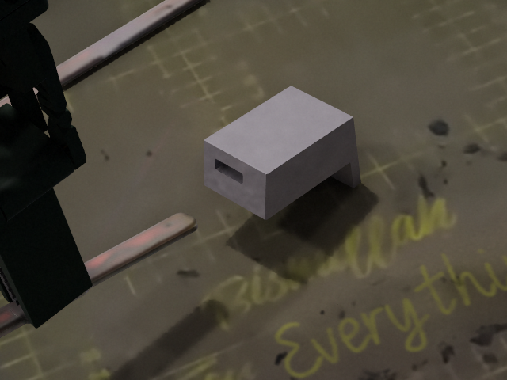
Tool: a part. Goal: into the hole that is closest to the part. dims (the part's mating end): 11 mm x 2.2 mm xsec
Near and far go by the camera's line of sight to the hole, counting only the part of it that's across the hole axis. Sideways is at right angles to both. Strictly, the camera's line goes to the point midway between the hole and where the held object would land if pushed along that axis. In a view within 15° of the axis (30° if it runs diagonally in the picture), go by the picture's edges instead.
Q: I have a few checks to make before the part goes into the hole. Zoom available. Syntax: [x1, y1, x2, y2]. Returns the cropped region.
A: [90, 100, 300, 310]
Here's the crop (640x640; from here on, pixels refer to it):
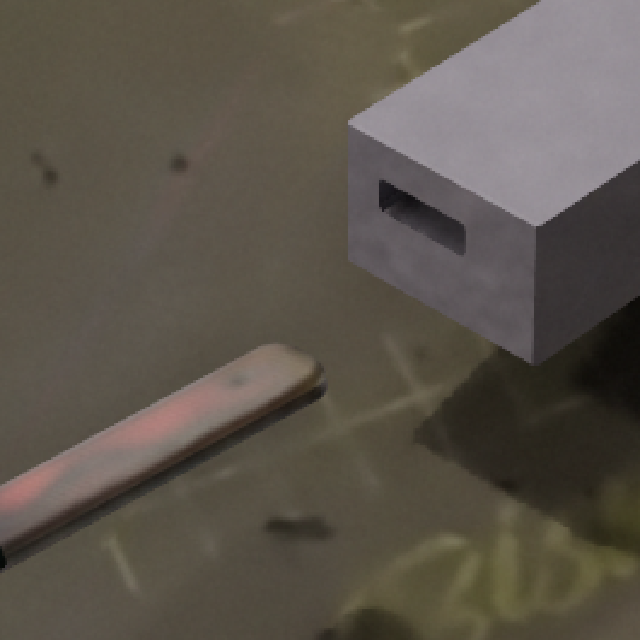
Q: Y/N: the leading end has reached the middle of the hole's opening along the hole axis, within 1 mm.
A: no
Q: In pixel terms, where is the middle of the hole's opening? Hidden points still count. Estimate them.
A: (421, 217)
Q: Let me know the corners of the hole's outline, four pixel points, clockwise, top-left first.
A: (378, 177), (465, 225), (465, 258), (378, 210)
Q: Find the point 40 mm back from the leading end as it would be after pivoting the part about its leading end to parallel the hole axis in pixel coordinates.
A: (57, 528)
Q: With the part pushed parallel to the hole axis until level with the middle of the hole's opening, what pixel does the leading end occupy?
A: (442, 275)
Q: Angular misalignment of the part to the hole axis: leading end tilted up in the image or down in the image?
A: down
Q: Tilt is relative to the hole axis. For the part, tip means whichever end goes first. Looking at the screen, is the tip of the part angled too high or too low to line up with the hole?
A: Too low
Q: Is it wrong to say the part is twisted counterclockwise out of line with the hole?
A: No
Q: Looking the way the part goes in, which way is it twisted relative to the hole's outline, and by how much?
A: Counterclockwise, 5°
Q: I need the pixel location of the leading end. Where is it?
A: (312, 360)
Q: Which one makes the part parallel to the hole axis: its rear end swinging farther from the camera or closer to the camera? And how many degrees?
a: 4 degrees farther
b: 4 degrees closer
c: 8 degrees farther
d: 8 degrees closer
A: d
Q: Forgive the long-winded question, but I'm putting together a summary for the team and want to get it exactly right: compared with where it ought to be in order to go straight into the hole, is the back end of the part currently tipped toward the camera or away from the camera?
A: Away
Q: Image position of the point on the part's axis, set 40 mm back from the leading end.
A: (22, 517)
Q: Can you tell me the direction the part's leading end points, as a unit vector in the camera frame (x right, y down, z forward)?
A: [0.77, -0.42, 0.47]
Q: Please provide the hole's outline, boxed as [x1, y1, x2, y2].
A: [378, 177, 465, 258]
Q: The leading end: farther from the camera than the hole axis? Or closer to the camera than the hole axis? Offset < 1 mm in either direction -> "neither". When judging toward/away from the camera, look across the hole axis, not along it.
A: farther
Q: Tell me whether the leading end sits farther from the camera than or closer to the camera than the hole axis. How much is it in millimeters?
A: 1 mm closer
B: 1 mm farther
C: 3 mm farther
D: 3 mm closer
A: C
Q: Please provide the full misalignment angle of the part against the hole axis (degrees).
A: 9 degrees
